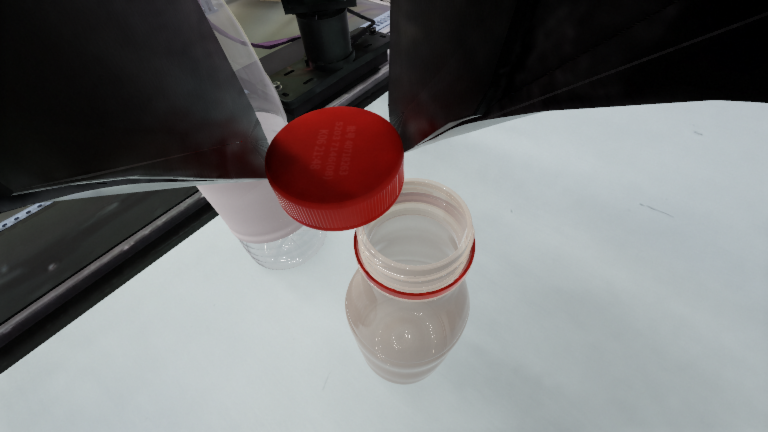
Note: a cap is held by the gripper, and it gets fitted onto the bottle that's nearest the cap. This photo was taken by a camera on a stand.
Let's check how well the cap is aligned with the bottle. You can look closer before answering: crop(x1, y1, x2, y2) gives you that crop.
crop(60, 0, 490, 430)
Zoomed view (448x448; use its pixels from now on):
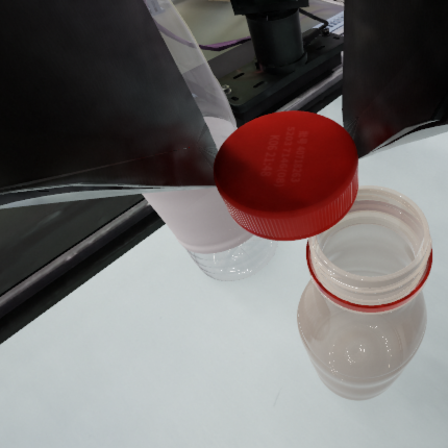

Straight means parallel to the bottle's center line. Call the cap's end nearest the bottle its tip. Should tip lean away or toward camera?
toward

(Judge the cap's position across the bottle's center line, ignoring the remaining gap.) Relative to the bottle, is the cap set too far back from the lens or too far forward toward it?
Too far back from the lens, 15 mm.

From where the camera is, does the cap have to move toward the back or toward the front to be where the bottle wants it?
front

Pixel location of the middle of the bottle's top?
(369, 227)

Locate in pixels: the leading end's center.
(292, 183)

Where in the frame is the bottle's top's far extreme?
(361, 184)

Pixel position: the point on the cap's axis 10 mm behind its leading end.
(286, 160)

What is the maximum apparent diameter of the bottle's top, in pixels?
118 px

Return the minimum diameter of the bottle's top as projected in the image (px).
95 px

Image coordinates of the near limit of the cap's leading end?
(293, 241)

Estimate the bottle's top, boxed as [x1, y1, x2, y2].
[311, 185, 429, 280]

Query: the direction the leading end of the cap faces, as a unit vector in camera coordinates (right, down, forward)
[0.04, 0.54, 0.84]

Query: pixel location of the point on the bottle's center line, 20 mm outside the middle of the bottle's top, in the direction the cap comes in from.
(373, 179)

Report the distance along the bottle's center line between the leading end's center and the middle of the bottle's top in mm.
6 mm

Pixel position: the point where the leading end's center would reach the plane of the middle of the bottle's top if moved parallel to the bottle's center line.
(295, 197)
